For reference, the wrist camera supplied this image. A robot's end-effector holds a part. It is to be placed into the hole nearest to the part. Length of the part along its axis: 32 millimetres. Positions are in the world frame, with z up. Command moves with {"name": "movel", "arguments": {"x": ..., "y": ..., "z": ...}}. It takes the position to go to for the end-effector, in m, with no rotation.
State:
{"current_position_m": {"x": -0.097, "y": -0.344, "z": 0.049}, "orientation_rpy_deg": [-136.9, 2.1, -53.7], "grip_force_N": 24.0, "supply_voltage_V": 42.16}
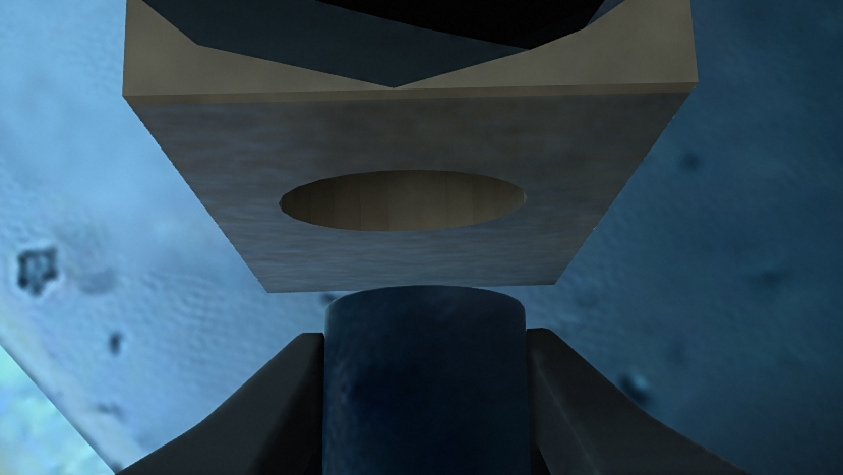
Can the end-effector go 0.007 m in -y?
{"name": "movel", "arguments": {"x": -0.097, "y": -0.351, "z": 0.049}}
